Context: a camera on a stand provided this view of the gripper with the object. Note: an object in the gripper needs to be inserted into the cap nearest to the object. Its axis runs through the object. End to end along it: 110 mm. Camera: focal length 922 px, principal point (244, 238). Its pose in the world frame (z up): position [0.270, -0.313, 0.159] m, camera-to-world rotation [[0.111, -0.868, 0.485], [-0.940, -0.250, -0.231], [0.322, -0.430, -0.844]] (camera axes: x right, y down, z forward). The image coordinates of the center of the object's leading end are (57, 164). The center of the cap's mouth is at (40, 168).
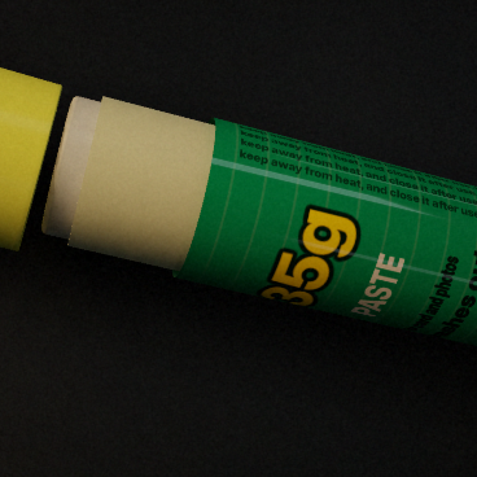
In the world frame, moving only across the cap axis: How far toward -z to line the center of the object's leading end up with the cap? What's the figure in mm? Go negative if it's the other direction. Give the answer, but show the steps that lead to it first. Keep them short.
Move toward the bottom of the picture ≈ 1.5 mm, along [-0.86, 0.00, -0.52]
Move further from the camera ≈ 1.2 mm, along [0.52, 0.00, -0.86]
z: 1.5 × -0.52 + 1.2 × -0.86 = -1.8 mm
Final answer: +1.8
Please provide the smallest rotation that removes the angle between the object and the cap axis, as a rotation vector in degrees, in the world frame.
[3, 0, 0]
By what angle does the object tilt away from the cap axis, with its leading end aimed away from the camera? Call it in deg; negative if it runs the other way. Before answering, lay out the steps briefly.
Leading end at (57, 164)
50 mm back along its center line: (325, 229)
If it were straight, that would be at (319, 235)
The difference has a component of 4.0 px nearer to the camera
At about 1.66 px/mm, that's 4.0 / 1.66 = 2.4 mm
Its rear end leans asin(2.4 / 50) = 3° that way, so its leading end points further from the camera
Final answer: +3
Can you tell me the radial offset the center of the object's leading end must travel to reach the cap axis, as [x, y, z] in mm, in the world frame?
[-0.7, 0.0, -1.8]
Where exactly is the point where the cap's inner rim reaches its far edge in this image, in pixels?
(40, 168)
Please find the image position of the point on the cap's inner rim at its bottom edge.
(20, 244)
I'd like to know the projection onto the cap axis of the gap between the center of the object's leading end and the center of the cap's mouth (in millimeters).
2.5 mm
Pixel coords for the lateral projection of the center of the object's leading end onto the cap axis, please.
(54, 172)
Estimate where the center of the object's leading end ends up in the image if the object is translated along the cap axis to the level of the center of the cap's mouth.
(42, 160)
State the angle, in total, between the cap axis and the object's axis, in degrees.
3 deg
